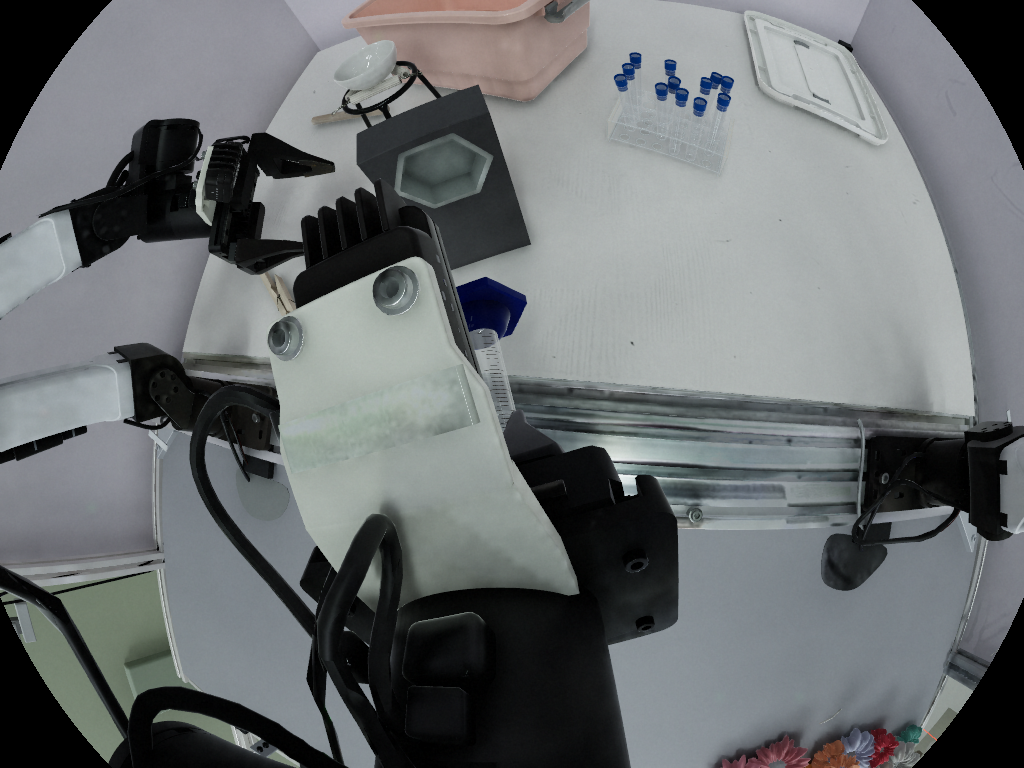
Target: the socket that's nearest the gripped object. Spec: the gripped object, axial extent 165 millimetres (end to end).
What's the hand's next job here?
Tilt the gripped object's rear end 11° further from the camera, pivoting on its leading end. Then guide it straight in.
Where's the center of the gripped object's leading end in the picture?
[474, 312]
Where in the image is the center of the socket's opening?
[442, 174]
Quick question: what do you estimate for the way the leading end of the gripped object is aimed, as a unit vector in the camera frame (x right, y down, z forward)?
[-0.22, -0.89, 0.40]
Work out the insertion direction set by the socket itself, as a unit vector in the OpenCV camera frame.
[-0.24, -0.95, 0.21]
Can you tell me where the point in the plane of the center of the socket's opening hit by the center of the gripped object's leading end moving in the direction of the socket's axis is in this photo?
[443, 173]
